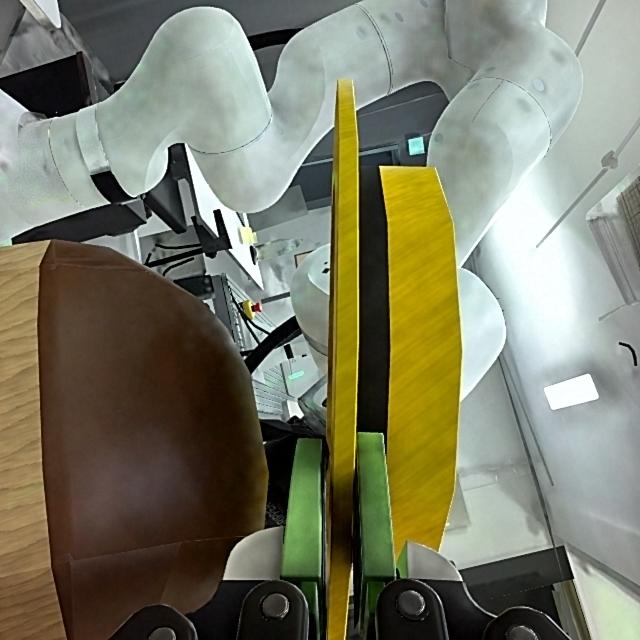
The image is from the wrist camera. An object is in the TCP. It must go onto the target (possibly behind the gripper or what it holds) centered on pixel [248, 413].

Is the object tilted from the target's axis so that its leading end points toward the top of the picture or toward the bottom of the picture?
Up
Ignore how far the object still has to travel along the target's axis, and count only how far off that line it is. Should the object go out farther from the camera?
No
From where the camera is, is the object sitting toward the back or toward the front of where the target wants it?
back
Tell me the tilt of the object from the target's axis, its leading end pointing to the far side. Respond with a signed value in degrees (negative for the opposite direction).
-5
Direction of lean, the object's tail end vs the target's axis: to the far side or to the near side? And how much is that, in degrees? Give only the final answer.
Far side, 5 degrees
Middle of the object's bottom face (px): [329, 361]
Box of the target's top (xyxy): [221, 336, 272, 484]
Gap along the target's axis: 33 mm
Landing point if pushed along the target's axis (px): [249, 382]
